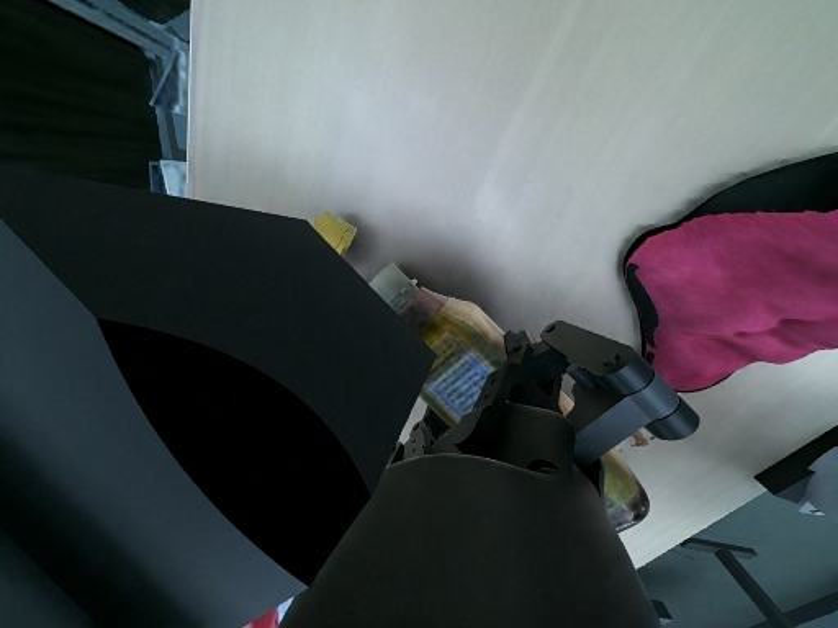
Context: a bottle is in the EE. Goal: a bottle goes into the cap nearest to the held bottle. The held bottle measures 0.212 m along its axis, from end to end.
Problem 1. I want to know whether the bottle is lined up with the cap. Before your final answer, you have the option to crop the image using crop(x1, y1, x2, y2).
crop(280, 190, 490, 400)
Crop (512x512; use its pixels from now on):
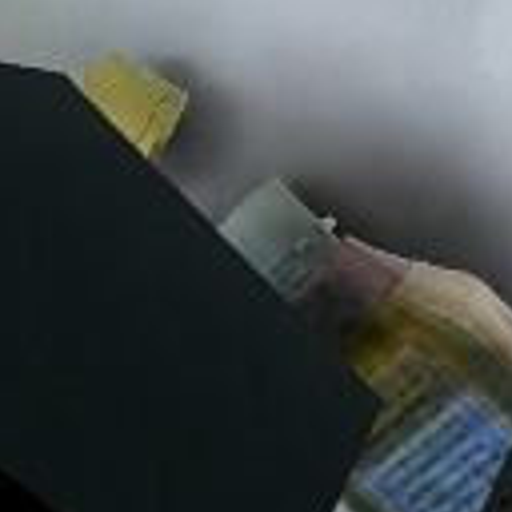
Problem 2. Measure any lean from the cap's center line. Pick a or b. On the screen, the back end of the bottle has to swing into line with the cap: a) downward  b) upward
b
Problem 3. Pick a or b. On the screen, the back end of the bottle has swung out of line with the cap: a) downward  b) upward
a
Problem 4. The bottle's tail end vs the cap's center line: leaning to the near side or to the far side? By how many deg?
Near side, 16°
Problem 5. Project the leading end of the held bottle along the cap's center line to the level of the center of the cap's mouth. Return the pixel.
(154, 158)
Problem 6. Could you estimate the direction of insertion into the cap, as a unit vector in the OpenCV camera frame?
[-0.83, -0.49, -0.27]
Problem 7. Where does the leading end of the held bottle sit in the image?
(243, 211)
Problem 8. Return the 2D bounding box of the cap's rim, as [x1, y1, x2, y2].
[130, 103, 183, 193]
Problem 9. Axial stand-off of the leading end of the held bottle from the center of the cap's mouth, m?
0.027 m
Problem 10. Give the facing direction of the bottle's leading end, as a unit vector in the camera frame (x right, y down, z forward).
[-0.70, -0.71, -0.01]
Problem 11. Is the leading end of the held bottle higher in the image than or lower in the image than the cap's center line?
Lower
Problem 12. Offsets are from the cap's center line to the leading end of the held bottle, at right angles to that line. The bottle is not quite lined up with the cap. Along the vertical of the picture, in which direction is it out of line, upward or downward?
Downward
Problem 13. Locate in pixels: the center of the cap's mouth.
(156, 148)
